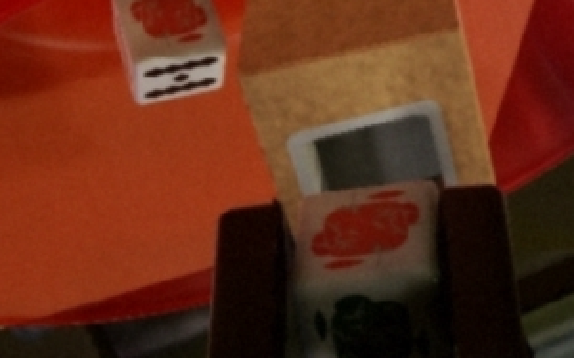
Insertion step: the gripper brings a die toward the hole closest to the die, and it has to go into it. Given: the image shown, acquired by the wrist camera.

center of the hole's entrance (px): [377, 179]
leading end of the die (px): [375, 236]
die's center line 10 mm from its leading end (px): [375, 295]
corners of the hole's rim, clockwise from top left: [298, 139], [427, 112], [453, 218], [331, 242]
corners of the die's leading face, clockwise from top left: [297, 187], [436, 174], [447, 283], [318, 294]
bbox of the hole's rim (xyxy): [298, 112, 453, 242]
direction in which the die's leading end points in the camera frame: [-0.01, -0.56, 0.83]
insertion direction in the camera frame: [-0.04, -0.55, 0.83]
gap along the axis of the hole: 18.9 mm
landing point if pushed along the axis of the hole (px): [371, 145]
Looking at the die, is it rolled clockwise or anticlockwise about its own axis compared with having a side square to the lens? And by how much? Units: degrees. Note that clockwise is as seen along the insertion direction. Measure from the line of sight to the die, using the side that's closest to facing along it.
6° anticlockwise
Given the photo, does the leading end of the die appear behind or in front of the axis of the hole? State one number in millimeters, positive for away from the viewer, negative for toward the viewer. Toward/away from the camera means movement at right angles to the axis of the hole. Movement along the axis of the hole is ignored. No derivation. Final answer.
-5.6
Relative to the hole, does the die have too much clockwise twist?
Yes.
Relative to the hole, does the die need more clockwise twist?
No.
